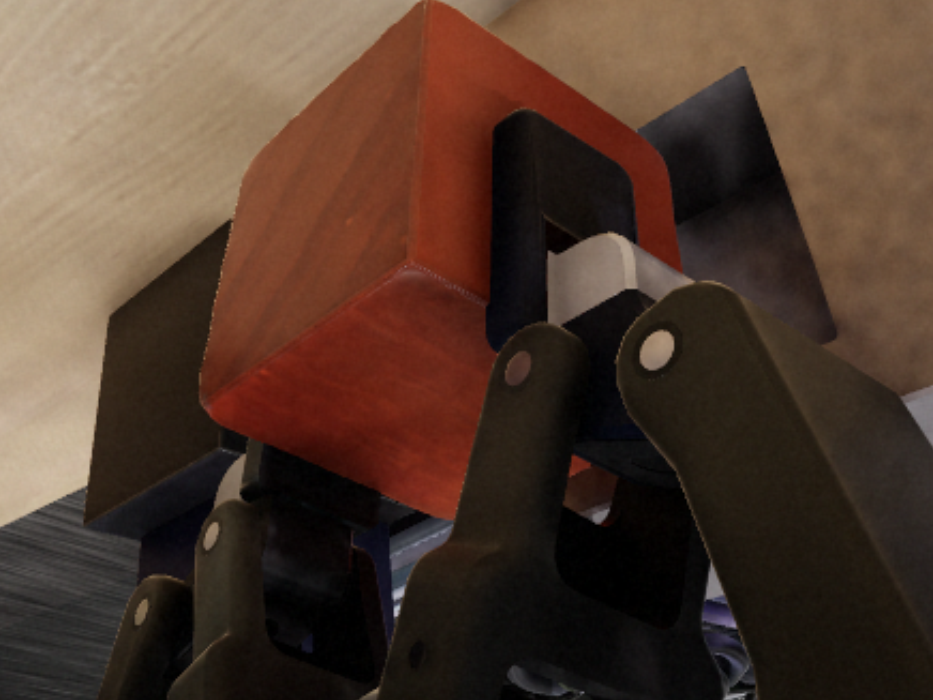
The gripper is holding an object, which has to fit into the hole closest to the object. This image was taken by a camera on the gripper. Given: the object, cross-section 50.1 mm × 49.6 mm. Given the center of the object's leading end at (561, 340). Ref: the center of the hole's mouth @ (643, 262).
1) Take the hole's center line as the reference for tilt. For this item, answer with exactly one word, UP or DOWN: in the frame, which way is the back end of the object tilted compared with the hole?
UP

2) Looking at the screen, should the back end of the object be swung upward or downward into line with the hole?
downward

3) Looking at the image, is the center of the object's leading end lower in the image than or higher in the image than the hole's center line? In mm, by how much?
lower, 17 mm

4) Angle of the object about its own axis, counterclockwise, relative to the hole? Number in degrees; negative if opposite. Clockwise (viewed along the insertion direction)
-1

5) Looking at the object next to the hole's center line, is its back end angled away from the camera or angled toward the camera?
away

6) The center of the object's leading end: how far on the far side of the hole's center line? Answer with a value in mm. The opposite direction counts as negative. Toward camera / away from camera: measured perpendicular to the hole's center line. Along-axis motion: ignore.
1
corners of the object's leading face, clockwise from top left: (461, 283), (668, 151), (708, 423), (455, 528)
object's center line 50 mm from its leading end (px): (313, 203)
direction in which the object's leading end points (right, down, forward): [0.80, 0.45, 0.40]
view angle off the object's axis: 52°
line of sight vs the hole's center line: 42°
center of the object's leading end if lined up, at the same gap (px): (616, 247)
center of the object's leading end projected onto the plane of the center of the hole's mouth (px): (588, 353)
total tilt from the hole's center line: 9°
